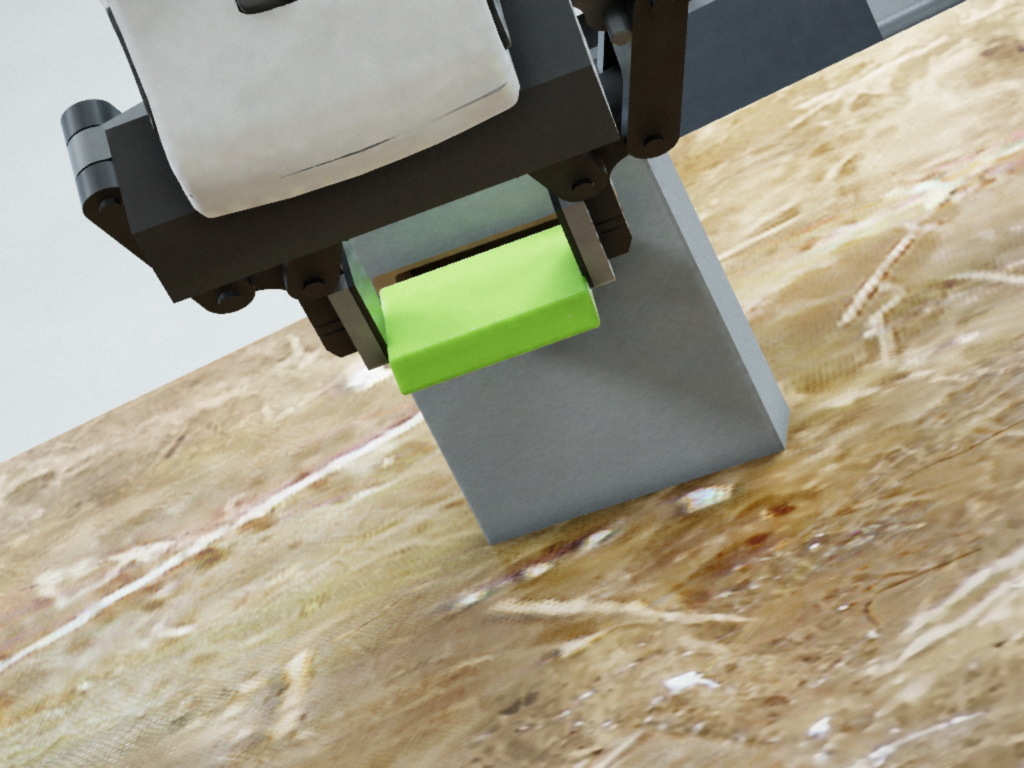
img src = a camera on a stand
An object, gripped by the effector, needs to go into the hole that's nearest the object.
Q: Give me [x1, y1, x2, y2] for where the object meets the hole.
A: [220, 160, 610, 550]
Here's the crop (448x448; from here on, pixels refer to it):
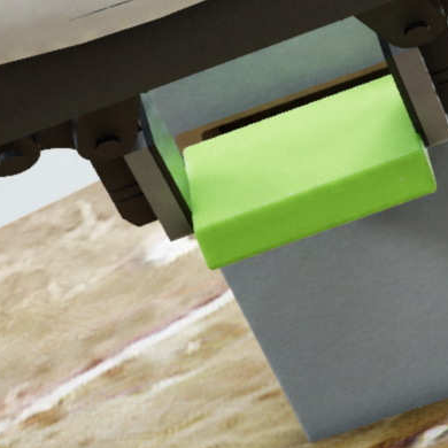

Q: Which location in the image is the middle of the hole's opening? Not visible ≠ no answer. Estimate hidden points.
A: [319, 118]

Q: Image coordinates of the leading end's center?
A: [299, 128]

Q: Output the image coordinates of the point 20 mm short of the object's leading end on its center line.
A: [305, 162]

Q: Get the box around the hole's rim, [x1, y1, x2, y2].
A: [198, 55, 441, 180]

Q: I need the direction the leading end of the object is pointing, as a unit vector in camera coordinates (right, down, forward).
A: [-0.07, -0.36, 0.93]

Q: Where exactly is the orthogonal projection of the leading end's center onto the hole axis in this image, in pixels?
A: [312, 144]

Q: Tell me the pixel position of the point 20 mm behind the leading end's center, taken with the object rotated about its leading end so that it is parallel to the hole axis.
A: [285, 174]

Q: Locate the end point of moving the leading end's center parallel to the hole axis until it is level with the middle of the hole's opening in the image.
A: [306, 103]

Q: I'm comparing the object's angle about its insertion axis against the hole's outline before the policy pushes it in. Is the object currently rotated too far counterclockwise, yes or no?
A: No.

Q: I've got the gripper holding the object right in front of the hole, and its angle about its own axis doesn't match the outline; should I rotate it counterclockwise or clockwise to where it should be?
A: Rotate it 5° counterclockwise.

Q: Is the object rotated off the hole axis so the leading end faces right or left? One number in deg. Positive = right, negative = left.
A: -9

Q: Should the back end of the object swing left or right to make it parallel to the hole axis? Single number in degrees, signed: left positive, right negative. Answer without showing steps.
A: 9

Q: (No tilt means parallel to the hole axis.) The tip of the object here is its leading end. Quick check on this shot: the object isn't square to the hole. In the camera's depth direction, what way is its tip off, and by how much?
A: Away from the camera, 11°

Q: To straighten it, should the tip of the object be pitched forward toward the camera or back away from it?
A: The tip should be pitched forward toward the camera.

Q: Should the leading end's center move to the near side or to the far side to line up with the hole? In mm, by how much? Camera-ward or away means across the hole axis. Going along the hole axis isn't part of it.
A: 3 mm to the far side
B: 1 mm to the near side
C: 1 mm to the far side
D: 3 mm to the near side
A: A

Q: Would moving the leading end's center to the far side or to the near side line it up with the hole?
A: far side

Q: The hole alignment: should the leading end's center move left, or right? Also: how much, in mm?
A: 3 mm right

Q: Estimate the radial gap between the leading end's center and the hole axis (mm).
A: 4
